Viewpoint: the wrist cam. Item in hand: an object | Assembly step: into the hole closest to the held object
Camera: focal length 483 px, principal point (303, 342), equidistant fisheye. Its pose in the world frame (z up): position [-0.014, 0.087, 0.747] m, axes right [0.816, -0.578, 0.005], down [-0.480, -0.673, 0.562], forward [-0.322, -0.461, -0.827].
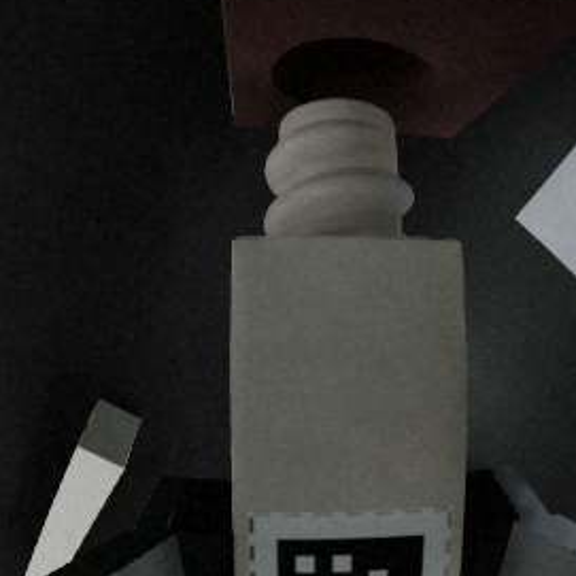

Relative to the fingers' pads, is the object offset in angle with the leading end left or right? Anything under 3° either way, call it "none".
none

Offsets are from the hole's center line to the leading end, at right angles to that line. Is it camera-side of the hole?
No.

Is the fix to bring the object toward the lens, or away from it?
Toward the lens, 12 mm.

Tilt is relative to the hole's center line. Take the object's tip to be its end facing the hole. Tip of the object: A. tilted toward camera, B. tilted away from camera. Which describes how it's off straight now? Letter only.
B

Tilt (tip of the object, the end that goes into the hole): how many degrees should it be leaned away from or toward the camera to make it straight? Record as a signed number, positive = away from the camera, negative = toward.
-7°

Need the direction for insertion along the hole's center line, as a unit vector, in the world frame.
[0.50, 0.70, -0.51]

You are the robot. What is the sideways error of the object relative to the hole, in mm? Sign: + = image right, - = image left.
-3 mm

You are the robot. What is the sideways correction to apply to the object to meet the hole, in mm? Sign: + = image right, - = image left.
+3 mm

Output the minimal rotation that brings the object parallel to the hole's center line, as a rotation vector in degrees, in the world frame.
[6, -4, 0]

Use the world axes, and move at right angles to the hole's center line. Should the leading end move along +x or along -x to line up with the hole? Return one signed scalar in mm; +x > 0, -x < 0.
5

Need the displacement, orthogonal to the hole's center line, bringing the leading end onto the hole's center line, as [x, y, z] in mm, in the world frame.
[5.2, 3.8, 10.3]

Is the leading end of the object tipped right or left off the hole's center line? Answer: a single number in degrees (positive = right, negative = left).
-1

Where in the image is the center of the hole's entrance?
(354, 77)

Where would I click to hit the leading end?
(336, 126)

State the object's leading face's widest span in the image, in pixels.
115

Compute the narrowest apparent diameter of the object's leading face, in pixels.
54

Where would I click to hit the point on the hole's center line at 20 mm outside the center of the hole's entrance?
(358, 196)

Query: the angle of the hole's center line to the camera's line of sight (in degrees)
62

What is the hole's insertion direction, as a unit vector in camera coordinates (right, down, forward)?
[0.00, -1.00, -0.06]

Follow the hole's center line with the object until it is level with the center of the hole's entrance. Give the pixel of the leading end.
(336, 107)
